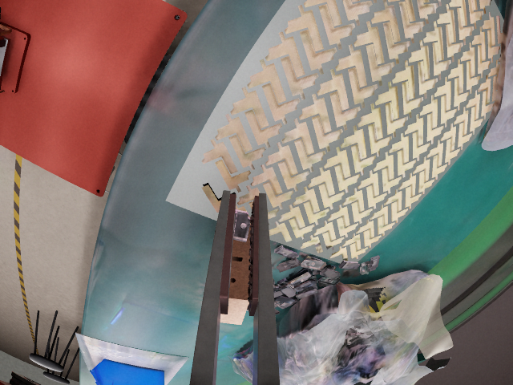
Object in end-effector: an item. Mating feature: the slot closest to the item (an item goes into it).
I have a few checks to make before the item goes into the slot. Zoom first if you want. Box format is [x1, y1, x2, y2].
[190, 190, 290, 290]
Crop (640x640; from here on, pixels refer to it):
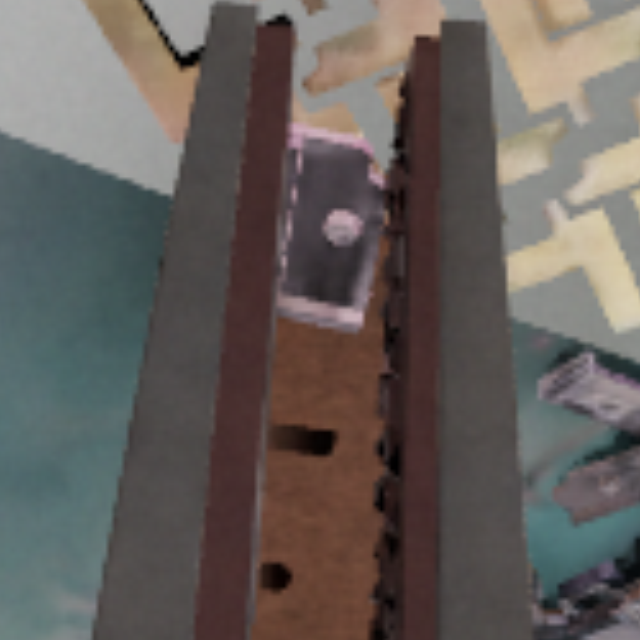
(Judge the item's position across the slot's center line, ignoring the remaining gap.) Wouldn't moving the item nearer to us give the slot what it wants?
Yes
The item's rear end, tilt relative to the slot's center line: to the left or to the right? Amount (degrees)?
1.3 deg left
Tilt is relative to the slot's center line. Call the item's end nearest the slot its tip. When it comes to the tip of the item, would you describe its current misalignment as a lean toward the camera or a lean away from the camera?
Away
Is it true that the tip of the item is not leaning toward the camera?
Yes
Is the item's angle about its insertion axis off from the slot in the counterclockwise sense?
No.
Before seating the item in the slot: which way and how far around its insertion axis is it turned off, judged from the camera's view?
clockwise 6.8°
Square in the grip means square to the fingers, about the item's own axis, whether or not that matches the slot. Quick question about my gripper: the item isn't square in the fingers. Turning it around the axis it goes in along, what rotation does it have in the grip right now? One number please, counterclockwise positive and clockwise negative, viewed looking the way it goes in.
-7.9°
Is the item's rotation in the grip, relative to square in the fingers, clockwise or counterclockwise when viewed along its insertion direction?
Clockwise
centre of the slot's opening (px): (284, 437)
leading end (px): (313, 312)
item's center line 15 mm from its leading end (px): (333, 197)
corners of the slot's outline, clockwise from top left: (235, 416), (336, 431), (334, 458), (232, 443)
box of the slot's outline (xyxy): [232, 416, 336, 458]
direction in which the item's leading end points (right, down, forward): [-0.16, 0.76, 0.63]
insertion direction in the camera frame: [-0.19, 0.80, 0.57]
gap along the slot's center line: 15.2 mm
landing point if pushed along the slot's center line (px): (290, 421)
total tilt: 4.3 deg
